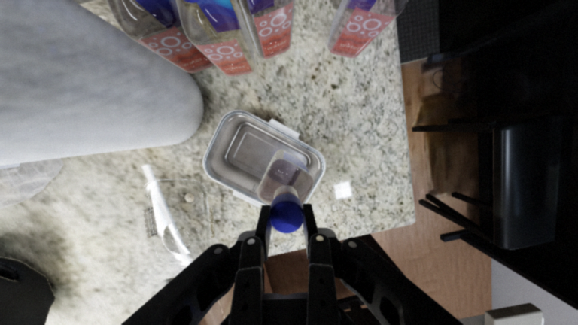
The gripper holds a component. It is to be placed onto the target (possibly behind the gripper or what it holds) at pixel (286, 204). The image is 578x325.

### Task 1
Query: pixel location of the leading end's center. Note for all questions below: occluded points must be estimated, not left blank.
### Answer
(286,209)

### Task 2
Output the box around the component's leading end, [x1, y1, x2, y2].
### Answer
[270, 193, 303, 224]

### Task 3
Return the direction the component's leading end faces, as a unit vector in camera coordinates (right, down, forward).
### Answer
[-0.02, -0.18, 0.98]

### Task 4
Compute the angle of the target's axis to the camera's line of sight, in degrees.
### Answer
24

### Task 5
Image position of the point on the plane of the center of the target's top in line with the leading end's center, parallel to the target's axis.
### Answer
(286,206)

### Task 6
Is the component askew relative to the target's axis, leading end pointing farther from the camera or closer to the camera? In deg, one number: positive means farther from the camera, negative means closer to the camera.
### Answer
0

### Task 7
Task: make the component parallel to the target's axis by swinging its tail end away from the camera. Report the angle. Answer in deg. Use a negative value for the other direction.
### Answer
0

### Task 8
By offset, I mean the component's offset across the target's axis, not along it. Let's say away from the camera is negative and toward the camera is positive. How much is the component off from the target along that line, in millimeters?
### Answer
-2.1 mm
